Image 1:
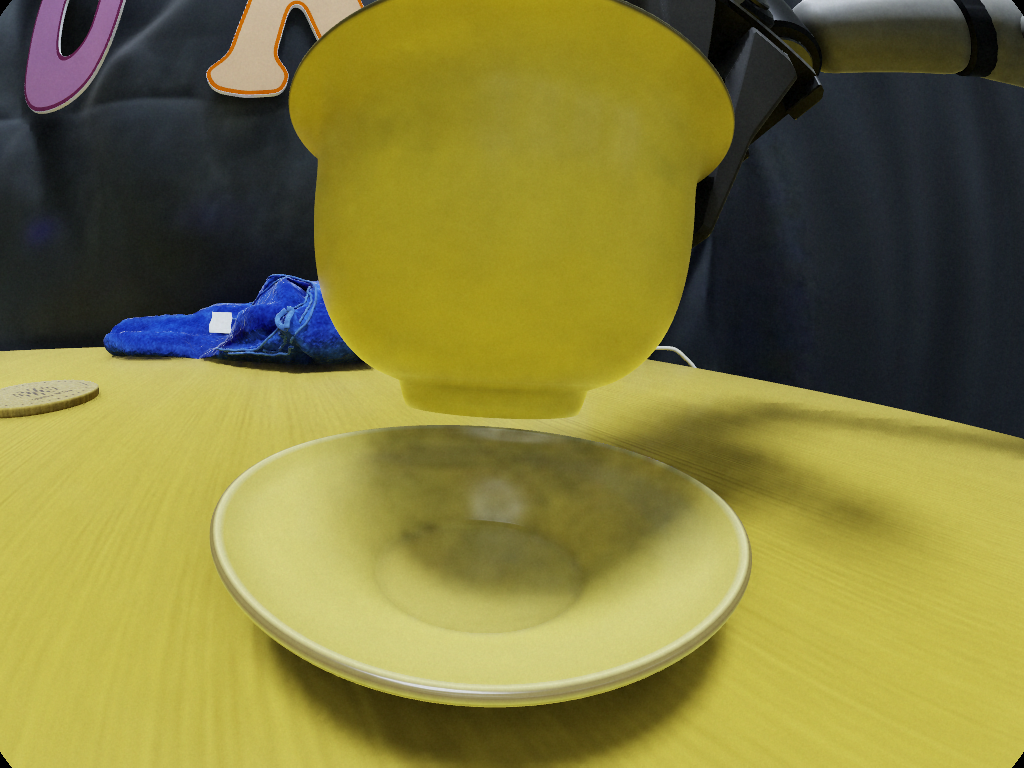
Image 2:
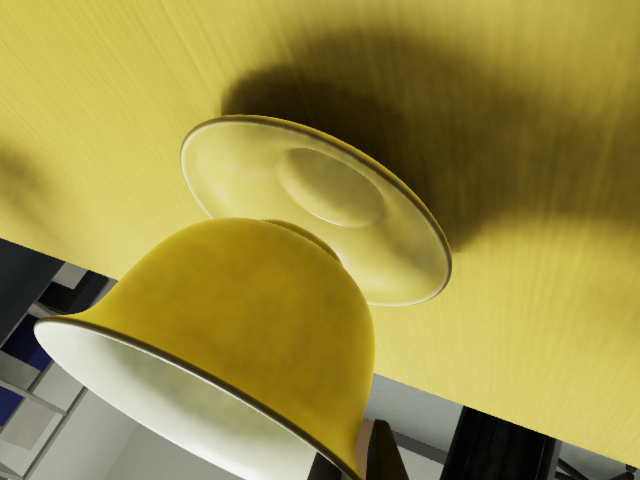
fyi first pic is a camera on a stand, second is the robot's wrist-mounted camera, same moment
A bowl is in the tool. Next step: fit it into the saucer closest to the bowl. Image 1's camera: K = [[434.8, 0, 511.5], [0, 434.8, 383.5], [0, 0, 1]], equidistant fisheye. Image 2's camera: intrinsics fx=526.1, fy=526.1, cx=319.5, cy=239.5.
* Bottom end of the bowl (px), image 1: (491, 408)
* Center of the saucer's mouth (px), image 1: (483, 490)
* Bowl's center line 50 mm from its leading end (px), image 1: (510, 163)
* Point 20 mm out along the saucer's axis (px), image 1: (490, 383)
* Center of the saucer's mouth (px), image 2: (307, 228)
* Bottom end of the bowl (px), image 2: (294, 255)
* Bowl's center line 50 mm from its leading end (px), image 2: (212, 406)
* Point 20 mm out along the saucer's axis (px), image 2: (280, 279)
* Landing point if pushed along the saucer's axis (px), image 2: (313, 219)
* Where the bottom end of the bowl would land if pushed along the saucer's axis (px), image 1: (487, 476)
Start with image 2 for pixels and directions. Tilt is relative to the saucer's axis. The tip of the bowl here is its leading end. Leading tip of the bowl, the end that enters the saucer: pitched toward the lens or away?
Away
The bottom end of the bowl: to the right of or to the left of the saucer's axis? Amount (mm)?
Right, 0.3 mm
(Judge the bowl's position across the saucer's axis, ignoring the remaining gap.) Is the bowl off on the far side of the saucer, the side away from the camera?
No
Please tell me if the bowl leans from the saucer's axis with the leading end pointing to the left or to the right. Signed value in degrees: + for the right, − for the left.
0
